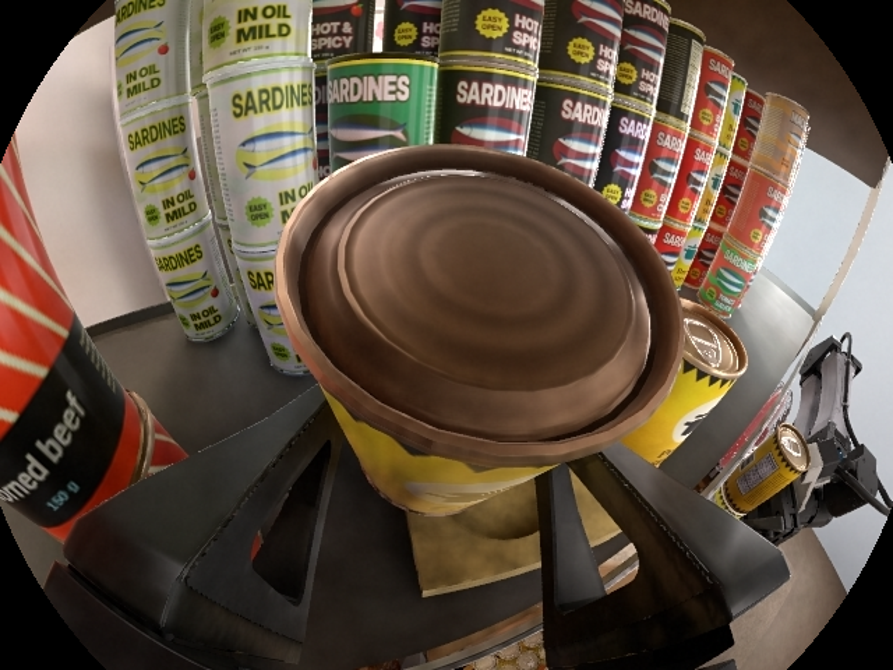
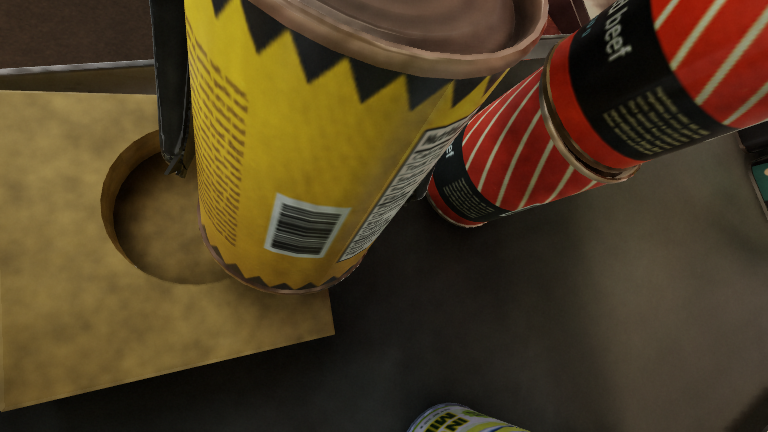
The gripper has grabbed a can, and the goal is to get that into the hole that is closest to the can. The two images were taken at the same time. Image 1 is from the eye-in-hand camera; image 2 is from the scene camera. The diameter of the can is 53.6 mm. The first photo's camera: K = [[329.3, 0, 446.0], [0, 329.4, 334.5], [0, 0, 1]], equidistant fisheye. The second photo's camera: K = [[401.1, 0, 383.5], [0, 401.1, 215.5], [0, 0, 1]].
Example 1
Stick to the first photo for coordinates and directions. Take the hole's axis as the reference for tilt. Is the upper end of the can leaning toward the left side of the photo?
No
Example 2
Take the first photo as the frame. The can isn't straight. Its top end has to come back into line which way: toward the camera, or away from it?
away
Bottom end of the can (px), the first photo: [434, 439]
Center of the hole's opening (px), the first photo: [502, 473]
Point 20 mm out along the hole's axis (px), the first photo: [514, 448]
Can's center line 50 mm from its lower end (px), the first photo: [456, 374]
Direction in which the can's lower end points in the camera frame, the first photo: [-0.13, 0.56, 0.82]
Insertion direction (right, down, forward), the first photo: [-0.07, 0.75, 0.65]
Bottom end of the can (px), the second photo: [291, 213]
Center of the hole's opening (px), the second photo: [199, 201]
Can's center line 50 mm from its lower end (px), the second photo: [326, 104]
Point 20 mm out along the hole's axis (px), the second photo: [199, 184]
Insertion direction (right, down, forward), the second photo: [-0.40, 0.21, 0.89]
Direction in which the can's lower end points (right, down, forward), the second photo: [-0.34, 0.46, 0.82]
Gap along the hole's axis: 17.7 mm
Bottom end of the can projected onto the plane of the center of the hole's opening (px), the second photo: [281, 224]
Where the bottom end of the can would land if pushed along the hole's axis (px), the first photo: [432, 462]
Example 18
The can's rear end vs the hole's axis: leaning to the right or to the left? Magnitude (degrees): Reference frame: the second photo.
Left, 3°
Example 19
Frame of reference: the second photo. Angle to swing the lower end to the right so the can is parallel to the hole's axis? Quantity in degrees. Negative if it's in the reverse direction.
-3
